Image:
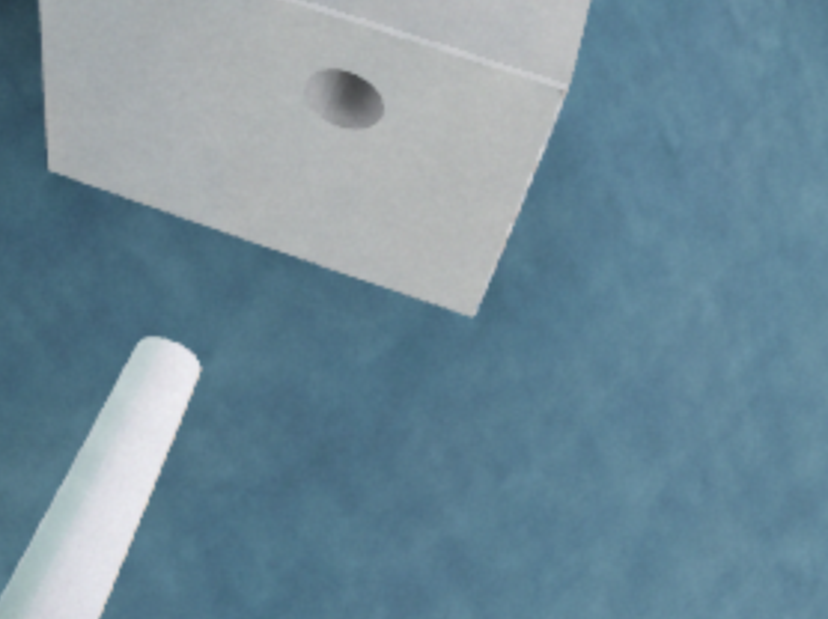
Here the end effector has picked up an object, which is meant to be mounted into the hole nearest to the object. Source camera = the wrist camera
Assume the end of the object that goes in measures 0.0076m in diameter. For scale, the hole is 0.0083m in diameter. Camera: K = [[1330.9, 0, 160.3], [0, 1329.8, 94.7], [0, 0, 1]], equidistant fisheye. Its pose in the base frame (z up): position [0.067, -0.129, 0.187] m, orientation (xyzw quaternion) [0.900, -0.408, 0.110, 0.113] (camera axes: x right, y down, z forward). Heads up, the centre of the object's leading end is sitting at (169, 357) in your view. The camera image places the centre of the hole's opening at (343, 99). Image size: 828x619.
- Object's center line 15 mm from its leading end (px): (101, 501)
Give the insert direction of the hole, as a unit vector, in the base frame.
[0.83, 0.00, -0.55]
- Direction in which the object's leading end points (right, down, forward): [0.37, -0.69, 0.62]
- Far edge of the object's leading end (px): (162, 372)
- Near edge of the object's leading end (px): (175, 341)
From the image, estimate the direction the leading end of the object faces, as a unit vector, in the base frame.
[0.83, 0.00, -0.56]
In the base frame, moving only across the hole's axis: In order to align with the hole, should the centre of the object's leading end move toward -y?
Yes
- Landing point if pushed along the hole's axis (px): (287, 102)
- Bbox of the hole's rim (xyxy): [303, 69, 384, 129]
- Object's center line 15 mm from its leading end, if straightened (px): (100, 502)
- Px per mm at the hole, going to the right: 10.1
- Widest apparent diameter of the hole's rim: 84 px
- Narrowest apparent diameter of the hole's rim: 55 px
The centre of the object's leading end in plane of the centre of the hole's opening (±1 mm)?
No
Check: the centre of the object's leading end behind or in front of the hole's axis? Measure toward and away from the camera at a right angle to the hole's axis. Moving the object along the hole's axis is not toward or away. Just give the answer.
Behind
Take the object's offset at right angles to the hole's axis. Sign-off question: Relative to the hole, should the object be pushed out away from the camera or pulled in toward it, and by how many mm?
In toward the camera, 3.8 mm
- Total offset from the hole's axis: 6.3 mm
